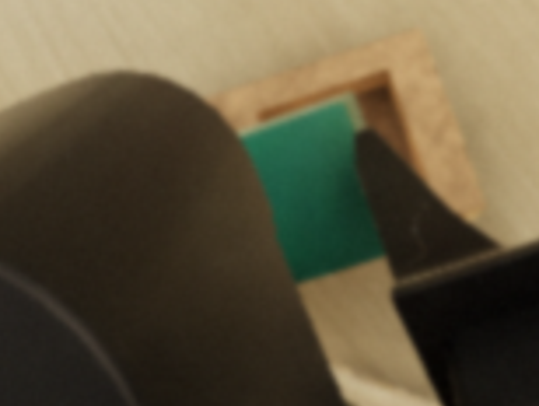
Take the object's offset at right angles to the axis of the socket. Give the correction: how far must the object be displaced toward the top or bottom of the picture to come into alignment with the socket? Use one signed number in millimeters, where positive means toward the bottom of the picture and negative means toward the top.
-9.6 mm
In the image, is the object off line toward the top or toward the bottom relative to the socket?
Toward the bottom
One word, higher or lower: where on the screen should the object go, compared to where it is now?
higher
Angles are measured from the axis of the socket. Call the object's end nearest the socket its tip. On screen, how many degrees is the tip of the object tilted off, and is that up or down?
19°, up
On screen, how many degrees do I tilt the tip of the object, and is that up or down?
19°, down
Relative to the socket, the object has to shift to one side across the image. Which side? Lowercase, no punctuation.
right
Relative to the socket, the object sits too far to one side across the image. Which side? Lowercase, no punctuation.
left
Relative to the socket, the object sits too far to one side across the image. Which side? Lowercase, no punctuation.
left
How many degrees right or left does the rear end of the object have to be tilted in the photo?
4° right.
